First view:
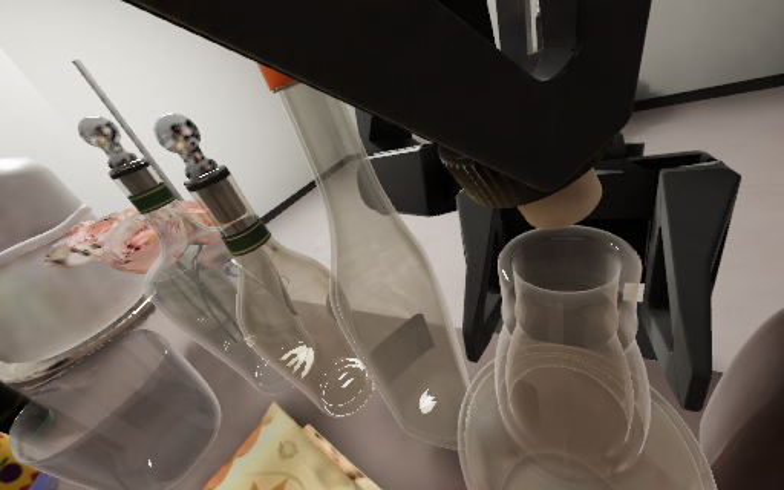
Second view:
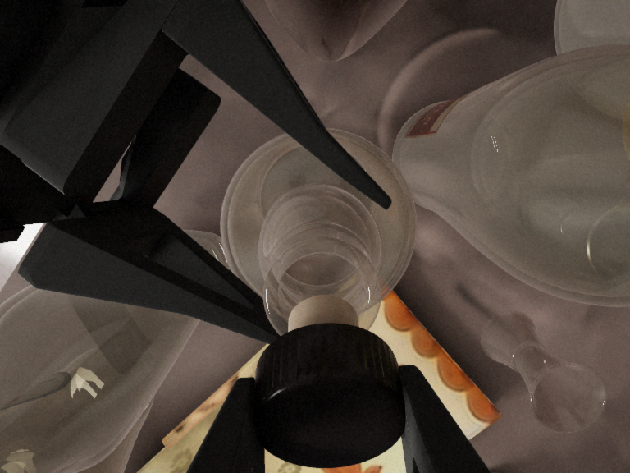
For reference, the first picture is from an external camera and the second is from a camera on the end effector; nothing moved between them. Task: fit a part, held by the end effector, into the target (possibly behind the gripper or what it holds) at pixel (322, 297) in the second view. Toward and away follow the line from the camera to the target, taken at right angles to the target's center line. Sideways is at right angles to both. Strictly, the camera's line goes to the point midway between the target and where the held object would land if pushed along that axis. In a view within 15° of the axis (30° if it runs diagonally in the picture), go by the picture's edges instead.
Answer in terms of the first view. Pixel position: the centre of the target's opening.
(562, 258)
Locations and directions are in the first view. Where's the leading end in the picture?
(561, 204)
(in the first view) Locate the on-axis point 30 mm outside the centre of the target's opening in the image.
(560, 135)
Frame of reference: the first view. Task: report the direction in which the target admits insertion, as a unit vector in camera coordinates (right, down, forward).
[0.30, 0.81, 0.51]
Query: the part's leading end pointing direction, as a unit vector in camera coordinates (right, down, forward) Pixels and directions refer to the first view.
[0.65, 0.58, 0.48]
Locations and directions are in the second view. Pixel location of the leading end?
(322, 318)
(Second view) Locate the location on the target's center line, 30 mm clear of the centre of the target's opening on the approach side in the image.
(324, 346)
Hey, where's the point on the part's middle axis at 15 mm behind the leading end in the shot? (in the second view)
(326, 372)
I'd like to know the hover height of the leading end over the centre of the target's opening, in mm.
14.9
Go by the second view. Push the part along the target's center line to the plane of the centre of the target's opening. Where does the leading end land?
(321, 297)
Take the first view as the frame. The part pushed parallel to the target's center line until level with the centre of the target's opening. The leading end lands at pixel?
(562, 257)
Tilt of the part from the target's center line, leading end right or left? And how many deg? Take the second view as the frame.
1° left
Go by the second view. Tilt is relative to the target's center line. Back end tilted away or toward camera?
away
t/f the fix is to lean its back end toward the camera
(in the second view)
true
